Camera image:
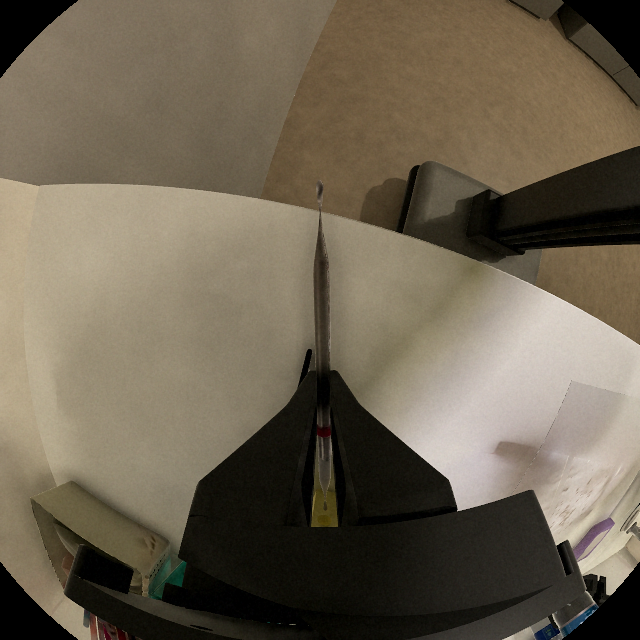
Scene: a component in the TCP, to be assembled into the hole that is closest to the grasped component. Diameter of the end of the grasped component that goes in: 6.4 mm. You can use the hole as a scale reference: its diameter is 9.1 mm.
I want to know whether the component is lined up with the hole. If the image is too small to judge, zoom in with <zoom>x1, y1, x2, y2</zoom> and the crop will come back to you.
<zoom>270, 460, 370, 560</zoom>
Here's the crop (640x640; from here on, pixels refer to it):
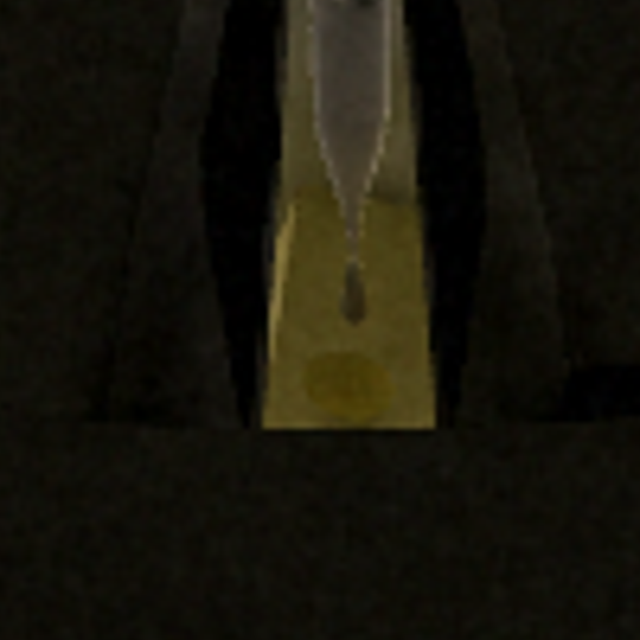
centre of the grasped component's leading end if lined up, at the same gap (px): (356, 367)
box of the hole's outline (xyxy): [302, 350, 394, 419]
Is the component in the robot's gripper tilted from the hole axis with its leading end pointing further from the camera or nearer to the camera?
further
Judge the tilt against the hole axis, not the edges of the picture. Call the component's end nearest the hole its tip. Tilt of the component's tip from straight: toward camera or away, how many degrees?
Away, 12°
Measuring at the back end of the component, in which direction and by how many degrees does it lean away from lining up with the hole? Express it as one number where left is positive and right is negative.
+12°
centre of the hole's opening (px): (348, 384)
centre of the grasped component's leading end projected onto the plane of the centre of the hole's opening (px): (346, 340)
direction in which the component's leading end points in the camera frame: [0.02, 0.96, 0.29]
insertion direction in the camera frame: [-0.24, 0.96, 0.16]
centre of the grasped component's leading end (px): (354, 322)
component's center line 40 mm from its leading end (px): (350, 69)
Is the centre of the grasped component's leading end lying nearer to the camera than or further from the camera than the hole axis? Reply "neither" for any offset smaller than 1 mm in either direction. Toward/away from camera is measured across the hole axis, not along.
further
